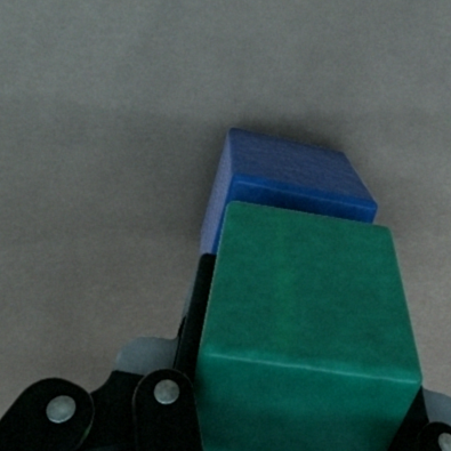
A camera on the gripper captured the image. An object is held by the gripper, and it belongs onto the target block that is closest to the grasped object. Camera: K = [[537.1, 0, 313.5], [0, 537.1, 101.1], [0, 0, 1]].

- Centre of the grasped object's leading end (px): (294, 271)
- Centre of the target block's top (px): (289, 256)
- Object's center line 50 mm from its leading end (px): (292, 432)
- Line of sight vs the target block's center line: 32.4 degrees
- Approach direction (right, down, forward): [-0.18, -0.26, 0.95]
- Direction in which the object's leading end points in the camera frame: [-0.02, -0.47, 0.88]
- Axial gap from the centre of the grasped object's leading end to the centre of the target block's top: 0.91 cm
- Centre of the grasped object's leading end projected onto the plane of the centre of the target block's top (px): (290, 255)
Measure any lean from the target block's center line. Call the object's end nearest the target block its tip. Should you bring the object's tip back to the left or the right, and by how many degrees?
The left, 11.0°
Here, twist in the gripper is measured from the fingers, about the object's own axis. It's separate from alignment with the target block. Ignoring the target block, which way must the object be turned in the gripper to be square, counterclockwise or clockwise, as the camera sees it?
It must be turned clockwise in the gripper.
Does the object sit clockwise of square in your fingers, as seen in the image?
No
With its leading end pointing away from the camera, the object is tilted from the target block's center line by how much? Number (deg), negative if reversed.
-10.7
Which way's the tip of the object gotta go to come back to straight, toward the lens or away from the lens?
Away
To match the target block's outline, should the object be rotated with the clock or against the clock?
with
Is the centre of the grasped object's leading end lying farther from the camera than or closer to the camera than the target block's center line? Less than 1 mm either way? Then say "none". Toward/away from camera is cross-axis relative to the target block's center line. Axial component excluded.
none
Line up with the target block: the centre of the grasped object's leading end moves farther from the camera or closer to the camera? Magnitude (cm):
Farther, 0.03 cm
